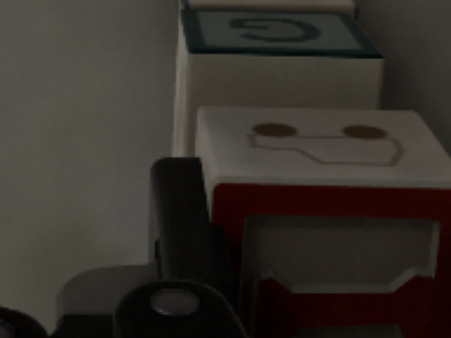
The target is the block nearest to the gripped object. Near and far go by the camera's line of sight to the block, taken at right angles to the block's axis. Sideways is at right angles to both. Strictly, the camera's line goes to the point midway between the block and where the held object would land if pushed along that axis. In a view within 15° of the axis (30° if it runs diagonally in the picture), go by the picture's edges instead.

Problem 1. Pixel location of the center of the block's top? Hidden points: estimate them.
(279,146)

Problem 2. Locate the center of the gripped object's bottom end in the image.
(299,209)

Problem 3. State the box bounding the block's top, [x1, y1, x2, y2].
[177, 48, 387, 240]

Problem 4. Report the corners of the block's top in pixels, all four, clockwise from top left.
(186,48), (387,54), (369,240), (177,234)

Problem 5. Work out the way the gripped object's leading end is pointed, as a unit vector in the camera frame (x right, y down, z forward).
[0.02, -0.32, 0.95]

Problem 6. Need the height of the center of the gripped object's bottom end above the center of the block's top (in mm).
22.1 mm

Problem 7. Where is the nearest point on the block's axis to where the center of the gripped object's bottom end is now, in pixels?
(298,197)

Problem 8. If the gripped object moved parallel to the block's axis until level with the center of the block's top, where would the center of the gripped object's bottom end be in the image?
(281,157)

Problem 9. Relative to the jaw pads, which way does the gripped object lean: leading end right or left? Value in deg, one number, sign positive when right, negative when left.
2

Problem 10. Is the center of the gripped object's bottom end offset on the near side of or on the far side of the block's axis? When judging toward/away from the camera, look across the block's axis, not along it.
Far side

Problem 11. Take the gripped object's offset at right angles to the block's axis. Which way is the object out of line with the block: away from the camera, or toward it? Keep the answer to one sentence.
It is out of line away from the camera.
